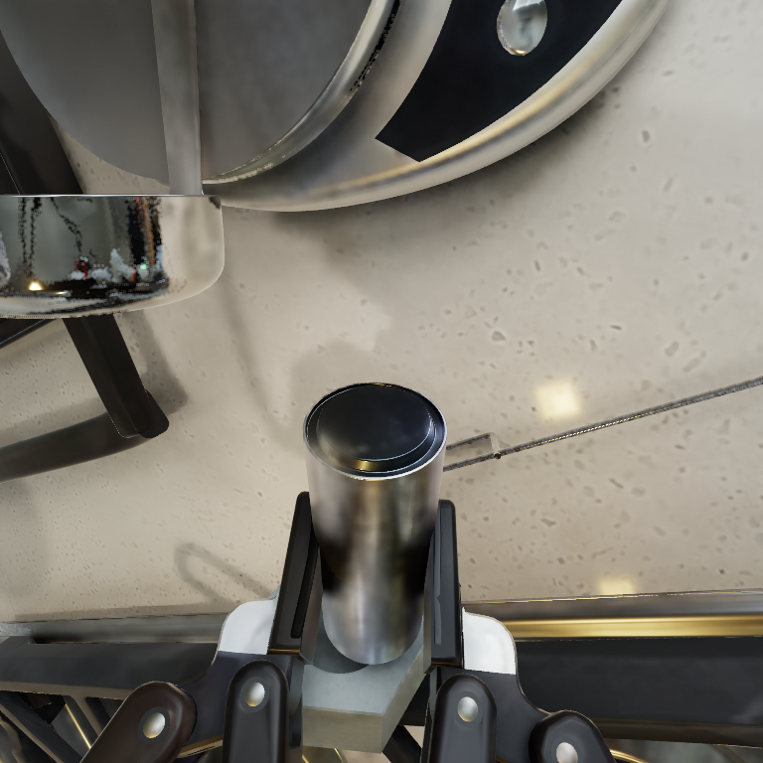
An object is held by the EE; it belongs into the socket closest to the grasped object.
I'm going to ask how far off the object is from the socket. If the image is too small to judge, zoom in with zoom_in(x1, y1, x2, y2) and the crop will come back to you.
zoom_in(190, 310, 630, 750)
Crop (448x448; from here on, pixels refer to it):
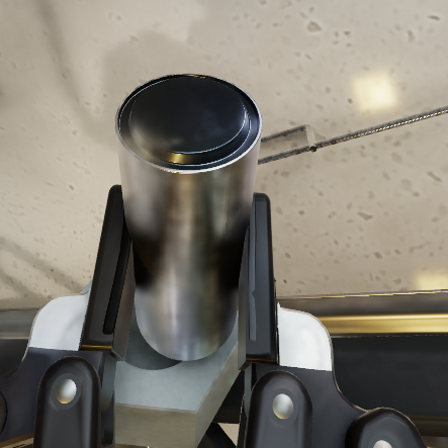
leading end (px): [186, 307]
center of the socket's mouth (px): [156, 315]
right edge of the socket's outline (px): [206, 312]
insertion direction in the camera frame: [-0.02, 0.81, 0.59]
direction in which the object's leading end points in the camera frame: [-0.02, 0.80, 0.60]
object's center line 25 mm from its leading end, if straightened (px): [186, 260]
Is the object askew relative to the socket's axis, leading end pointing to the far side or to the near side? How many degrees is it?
0.7° to the far side
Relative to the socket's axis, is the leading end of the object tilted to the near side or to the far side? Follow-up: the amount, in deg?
0.7° to the far side
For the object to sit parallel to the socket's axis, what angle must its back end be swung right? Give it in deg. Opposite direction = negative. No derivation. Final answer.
0.0
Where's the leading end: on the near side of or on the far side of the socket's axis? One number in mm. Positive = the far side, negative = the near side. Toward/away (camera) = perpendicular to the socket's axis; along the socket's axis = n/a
-0.8
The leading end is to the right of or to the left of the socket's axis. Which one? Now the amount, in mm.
9.4 mm right
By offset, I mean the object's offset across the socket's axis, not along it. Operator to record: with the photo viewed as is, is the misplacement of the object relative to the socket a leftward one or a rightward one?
Rightward
